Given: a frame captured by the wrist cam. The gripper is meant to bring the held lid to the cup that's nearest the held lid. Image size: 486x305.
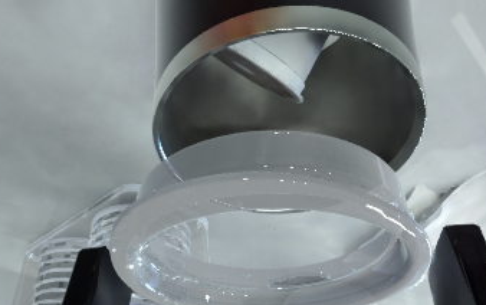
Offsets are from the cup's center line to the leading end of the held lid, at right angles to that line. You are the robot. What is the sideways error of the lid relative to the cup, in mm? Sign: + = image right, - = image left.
-5.5 mm
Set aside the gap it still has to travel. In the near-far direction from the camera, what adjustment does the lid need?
Move it nearer the camera.
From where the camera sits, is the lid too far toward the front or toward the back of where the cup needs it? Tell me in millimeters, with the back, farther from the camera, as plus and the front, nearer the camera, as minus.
+2.4 mm
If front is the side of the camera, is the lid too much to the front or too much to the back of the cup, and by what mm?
Too much to the back, 2.4 mm.
